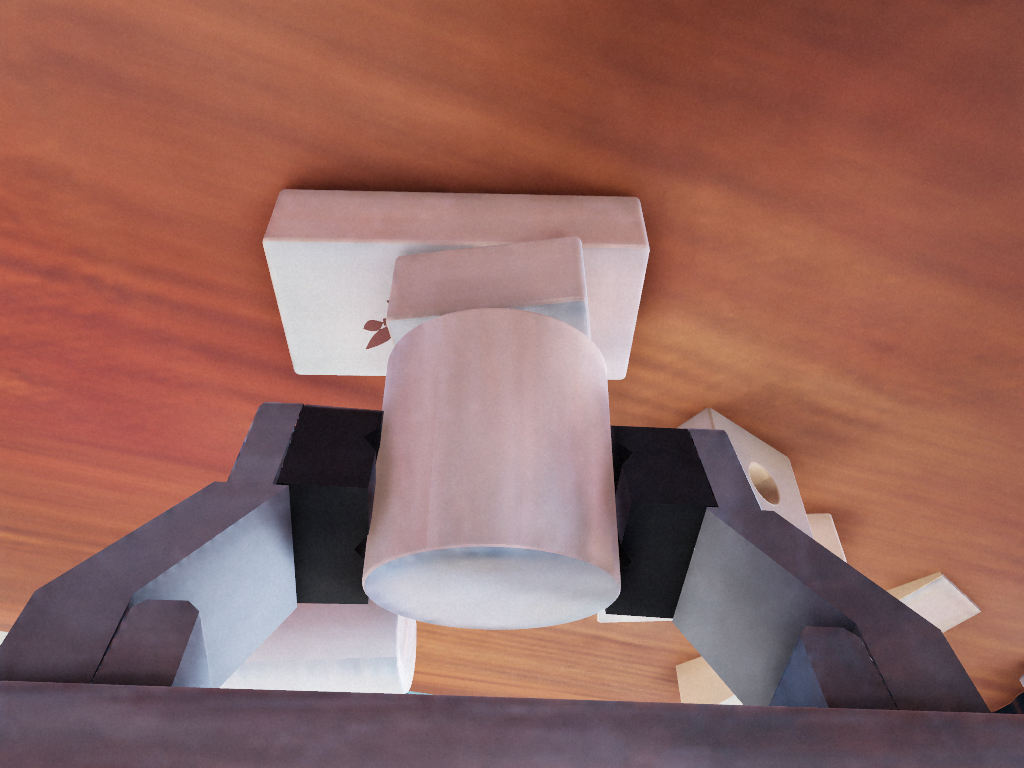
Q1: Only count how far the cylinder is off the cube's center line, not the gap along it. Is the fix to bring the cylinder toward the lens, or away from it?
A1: Away from the lens, 13.9 mm.

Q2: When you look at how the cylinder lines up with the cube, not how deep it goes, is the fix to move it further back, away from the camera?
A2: Yes

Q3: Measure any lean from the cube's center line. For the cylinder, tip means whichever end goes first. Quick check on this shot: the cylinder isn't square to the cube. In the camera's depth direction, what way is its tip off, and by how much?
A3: Toward the camera, 10°

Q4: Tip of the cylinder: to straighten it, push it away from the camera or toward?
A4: Away

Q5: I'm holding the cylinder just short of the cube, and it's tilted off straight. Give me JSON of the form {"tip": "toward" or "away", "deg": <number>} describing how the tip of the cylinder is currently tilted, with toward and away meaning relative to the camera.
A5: {"tip": "toward", "deg": 10}
